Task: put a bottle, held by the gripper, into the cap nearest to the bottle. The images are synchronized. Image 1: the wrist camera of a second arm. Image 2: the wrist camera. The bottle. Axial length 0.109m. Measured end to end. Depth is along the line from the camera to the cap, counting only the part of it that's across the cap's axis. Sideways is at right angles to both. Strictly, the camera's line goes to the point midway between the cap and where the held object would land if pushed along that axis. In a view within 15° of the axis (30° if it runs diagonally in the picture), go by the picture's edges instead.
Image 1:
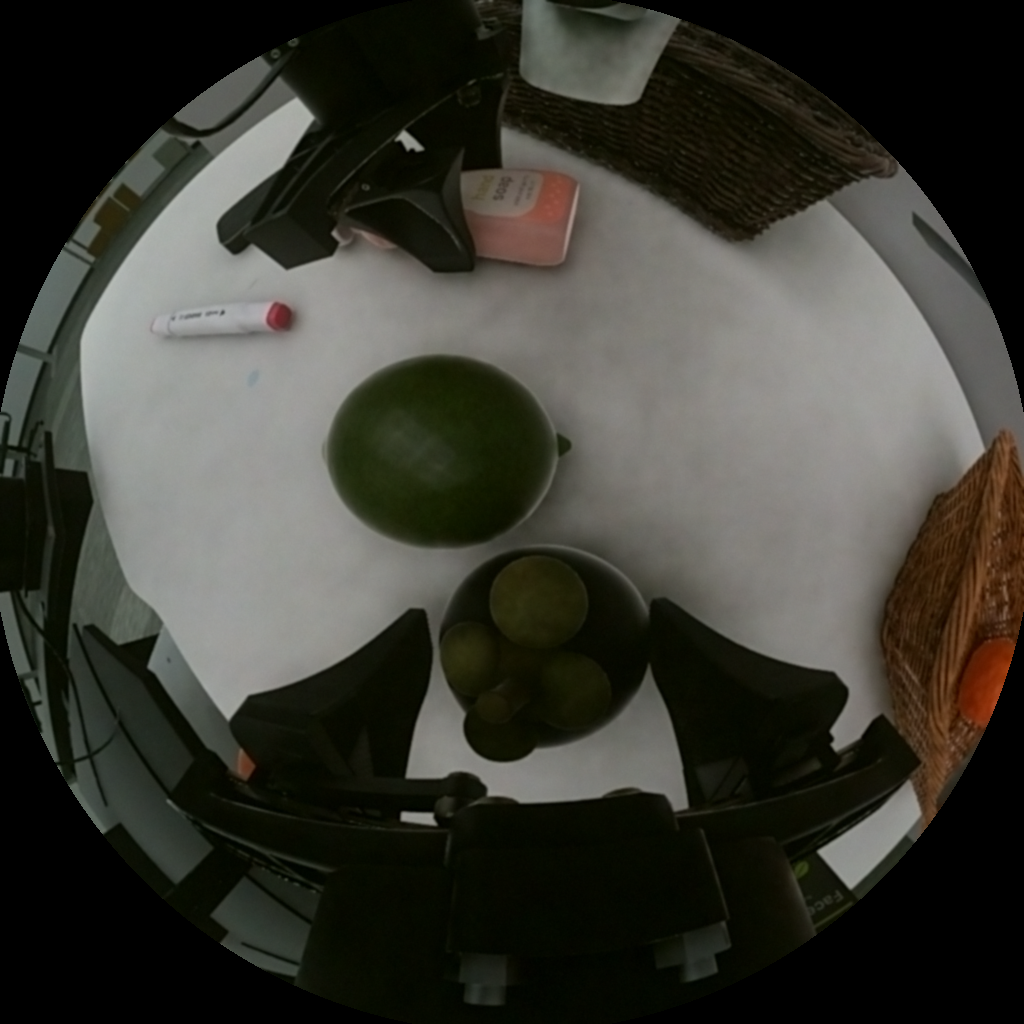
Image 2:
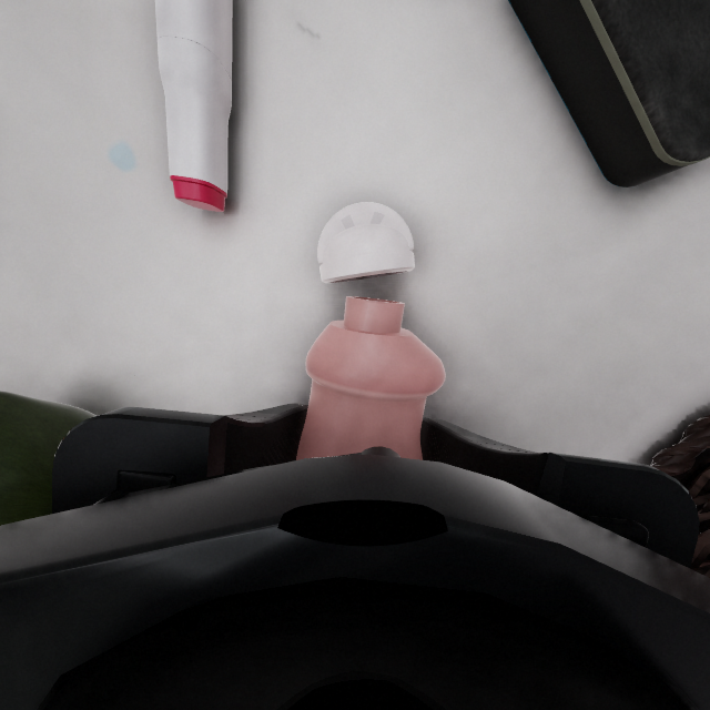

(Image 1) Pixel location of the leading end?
(357, 216)
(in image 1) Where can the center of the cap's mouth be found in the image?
(344, 219)
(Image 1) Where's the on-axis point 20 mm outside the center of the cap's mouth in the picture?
(378, 210)
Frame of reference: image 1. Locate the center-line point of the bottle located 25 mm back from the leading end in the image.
(399, 213)
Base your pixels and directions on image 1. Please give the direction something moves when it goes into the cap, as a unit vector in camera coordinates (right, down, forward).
[-1.00, 0.03, 0.04]
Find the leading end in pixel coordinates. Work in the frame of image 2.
(375, 299)
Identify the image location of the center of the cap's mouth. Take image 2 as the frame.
(367, 277)
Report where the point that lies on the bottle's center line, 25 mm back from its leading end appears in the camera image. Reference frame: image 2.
(365, 372)
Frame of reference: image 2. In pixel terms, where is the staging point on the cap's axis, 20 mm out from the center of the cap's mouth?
(374, 339)
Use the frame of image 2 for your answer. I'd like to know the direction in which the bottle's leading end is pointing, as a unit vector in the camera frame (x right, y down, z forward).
[0.11, -0.96, -0.27]
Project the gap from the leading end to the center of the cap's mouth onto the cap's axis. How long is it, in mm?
7.2 mm
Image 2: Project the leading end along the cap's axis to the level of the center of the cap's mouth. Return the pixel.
(372, 276)
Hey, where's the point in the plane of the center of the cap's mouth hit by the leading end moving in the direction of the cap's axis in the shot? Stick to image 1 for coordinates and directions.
(345, 219)
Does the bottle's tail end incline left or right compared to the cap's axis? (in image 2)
Left
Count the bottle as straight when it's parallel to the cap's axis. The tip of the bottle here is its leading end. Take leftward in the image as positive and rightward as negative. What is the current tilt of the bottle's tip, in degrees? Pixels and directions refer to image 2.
-14°
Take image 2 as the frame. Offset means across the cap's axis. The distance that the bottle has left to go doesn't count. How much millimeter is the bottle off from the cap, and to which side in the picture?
1.6 mm to the right
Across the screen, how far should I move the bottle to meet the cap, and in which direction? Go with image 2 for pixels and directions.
1.6 mm to the left
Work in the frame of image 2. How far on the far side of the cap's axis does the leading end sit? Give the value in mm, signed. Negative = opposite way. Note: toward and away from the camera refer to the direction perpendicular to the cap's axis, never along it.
1.5
